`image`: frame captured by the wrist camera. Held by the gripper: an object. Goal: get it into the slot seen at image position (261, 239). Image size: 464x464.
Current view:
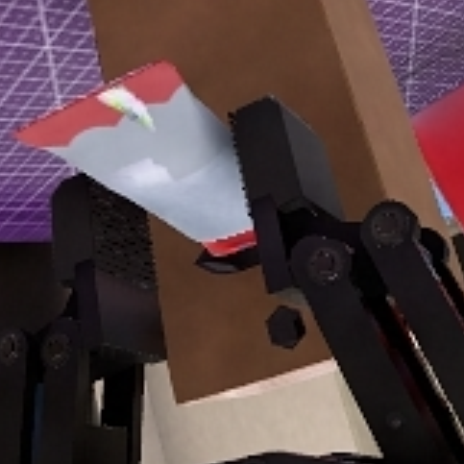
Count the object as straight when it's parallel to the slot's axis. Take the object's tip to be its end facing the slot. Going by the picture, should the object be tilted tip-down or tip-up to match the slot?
tip-up
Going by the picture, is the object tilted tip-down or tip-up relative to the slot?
tip-down
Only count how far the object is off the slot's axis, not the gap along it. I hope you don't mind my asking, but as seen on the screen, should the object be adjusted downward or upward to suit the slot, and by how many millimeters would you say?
Downward, 1 mm
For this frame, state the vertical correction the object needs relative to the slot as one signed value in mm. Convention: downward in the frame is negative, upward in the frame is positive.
-1 mm
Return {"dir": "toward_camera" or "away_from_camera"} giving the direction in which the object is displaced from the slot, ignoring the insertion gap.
{"dir": "toward_camera"}
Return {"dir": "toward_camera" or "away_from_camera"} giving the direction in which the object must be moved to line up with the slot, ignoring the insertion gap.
{"dir": "away_from_camera"}
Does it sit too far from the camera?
No.
